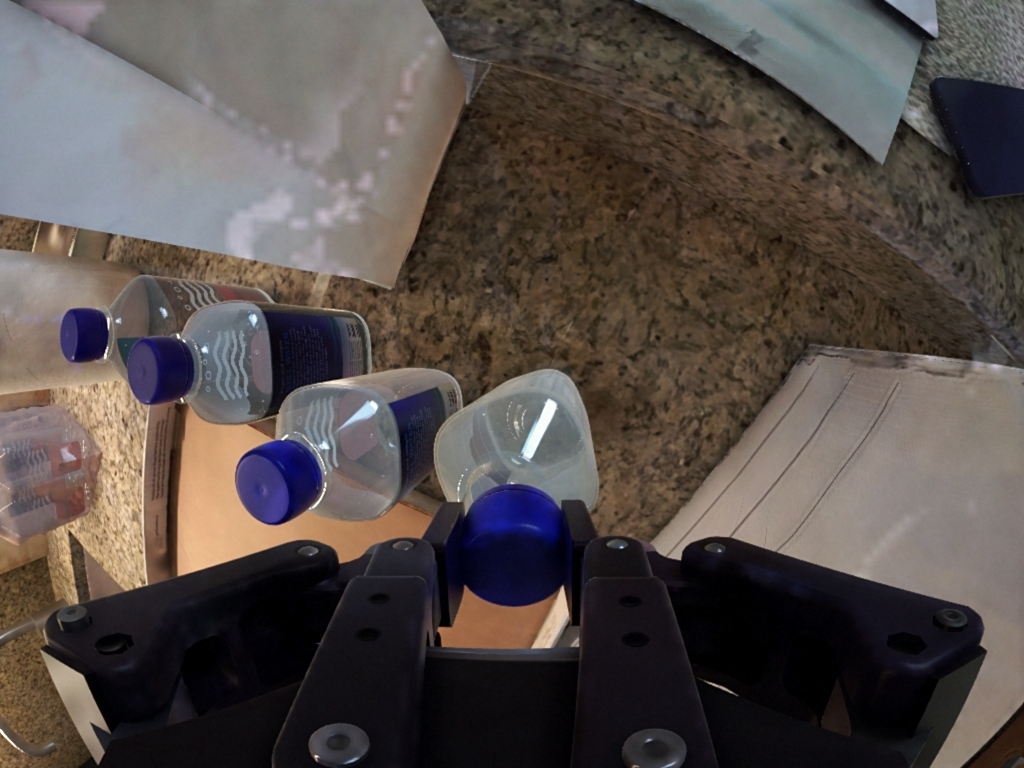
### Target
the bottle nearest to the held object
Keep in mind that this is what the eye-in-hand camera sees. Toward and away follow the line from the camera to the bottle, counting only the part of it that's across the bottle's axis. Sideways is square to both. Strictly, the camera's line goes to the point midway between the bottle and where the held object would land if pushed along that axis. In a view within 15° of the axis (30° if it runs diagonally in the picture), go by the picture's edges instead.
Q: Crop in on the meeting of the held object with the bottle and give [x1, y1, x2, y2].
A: [420, 450, 600, 630]
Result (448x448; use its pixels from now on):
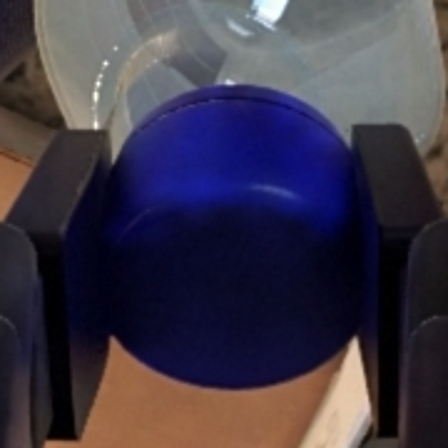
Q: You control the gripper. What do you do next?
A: Tilt the held object's back end 10 deg left and 9 deg toward the camera, pivoting on its leading end. Shift the held object 6.4 mm left and 3.1 mm away from the camera. Then guide it straight on.
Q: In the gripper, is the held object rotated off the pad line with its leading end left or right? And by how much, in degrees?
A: 0 deg
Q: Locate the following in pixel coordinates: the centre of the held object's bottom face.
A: (235, 182)
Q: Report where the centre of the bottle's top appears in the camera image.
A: (183, 168)
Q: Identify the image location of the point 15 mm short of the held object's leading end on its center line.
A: (233, 262)
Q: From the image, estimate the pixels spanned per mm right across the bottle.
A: 8.1
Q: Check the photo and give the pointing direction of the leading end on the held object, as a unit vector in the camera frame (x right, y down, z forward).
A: [0.02, -0.30, 0.95]
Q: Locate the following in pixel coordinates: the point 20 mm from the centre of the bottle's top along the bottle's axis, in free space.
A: (151, 238)
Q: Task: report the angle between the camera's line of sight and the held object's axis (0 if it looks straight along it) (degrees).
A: 35
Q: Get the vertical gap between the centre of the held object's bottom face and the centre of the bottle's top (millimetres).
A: 5.1
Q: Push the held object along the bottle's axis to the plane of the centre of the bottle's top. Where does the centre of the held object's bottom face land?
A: (240, 166)
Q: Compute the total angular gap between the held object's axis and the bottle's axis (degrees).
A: 14
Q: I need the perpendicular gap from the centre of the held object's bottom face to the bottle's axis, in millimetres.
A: 7.2
